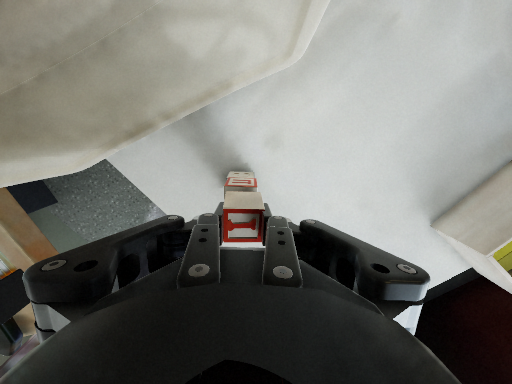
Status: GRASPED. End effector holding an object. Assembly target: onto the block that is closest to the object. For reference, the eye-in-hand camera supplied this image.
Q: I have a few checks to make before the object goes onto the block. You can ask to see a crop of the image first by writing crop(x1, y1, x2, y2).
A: crop(180, 150, 280, 250)
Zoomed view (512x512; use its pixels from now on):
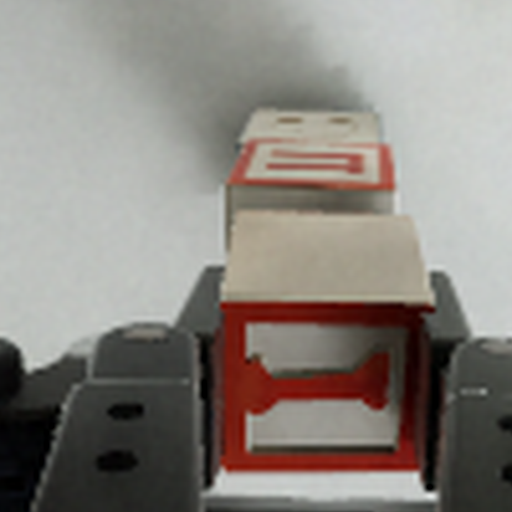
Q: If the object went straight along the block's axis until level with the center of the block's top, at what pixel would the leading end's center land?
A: (323, 277)
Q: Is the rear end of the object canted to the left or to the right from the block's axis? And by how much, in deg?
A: right, 4°
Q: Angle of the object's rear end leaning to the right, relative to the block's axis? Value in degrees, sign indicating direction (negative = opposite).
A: 4
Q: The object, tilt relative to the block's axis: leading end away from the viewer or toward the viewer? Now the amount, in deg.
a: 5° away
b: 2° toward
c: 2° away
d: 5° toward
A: d
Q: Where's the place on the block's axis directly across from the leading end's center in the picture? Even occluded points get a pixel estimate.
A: (308, 276)
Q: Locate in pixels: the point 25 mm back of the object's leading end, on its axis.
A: (324, 372)
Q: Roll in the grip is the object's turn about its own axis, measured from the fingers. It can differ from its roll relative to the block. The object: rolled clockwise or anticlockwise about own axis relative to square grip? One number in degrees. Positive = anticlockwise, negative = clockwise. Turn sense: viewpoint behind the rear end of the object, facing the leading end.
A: 0
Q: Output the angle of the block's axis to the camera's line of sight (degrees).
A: 23°
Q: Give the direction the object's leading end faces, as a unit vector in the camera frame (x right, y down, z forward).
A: [-0.08, -0.42, 0.90]
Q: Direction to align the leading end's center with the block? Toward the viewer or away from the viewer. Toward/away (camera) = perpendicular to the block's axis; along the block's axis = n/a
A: toward
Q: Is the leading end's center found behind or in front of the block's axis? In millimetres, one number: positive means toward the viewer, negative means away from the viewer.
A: -2
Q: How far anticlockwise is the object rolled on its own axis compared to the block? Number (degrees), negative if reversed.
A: -1
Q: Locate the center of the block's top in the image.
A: (309, 265)
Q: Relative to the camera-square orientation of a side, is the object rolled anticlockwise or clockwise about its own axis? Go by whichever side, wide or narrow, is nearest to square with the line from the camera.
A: clockwise
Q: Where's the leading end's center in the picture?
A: (322, 289)
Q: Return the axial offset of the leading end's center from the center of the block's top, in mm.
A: 5 mm
